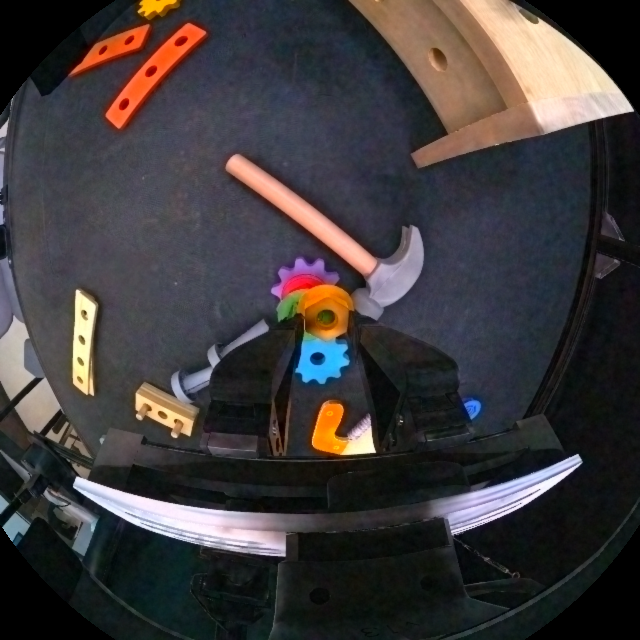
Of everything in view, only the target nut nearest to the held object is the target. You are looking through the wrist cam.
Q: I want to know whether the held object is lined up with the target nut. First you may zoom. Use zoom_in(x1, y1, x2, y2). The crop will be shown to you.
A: zoom_in(250, 200, 440, 390)
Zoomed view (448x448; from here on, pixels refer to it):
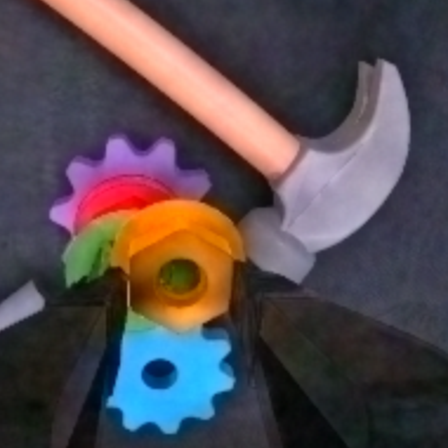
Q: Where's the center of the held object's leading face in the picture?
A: (178, 263)
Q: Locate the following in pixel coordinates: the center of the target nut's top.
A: (130, 275)
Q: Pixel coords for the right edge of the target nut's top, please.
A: (197, 273)
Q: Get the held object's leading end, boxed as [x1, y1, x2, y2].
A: [110, 198, 245, 323]
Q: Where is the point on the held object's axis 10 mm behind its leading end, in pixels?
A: (180, 279)
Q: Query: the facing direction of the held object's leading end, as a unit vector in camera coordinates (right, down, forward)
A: [-0.03, -0.41, 0.91]
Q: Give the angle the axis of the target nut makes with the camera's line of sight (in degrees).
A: 23
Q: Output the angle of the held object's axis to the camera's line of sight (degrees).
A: 23
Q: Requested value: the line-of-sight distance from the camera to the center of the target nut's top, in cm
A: 16.1 cm
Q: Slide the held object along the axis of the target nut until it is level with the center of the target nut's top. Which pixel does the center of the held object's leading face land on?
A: (177, 259)
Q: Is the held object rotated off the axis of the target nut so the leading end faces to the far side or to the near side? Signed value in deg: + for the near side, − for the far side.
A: 0
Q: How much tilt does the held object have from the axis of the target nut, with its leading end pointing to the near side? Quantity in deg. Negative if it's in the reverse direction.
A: 0
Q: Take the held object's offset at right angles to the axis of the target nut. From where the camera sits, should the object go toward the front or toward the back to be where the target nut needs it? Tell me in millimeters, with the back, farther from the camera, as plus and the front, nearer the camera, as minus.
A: +4.2 mm
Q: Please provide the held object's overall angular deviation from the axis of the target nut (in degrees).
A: 0
